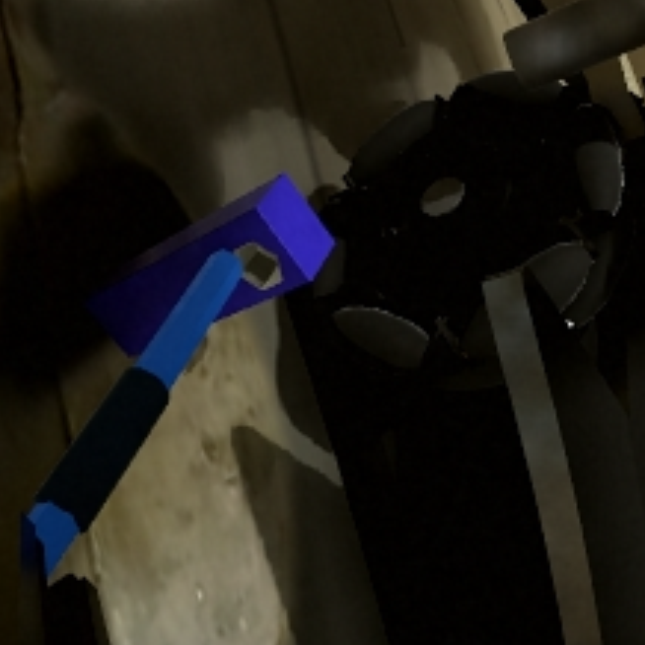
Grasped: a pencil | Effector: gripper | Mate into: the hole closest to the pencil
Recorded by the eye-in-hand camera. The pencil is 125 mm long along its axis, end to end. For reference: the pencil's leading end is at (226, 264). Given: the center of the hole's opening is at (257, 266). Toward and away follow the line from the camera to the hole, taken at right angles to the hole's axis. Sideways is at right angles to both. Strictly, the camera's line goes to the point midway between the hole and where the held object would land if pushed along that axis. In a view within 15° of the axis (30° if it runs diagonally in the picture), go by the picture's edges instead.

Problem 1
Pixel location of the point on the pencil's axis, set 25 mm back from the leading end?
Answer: (185, 328)
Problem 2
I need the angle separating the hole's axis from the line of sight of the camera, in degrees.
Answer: 42°
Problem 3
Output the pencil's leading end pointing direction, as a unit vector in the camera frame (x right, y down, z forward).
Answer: [0.45, -0.59, 0.67]
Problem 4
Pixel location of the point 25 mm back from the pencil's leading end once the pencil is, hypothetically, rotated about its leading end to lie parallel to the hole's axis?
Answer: (179, 323)
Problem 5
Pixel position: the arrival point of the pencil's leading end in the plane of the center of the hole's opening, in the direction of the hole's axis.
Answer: (254, 228)
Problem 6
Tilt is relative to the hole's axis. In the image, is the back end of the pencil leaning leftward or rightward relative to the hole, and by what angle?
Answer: Rightward, 4°
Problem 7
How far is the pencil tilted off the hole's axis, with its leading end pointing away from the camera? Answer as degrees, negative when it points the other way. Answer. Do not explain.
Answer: 0
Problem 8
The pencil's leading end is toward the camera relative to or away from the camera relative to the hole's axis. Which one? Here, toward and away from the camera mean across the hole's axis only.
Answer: toward
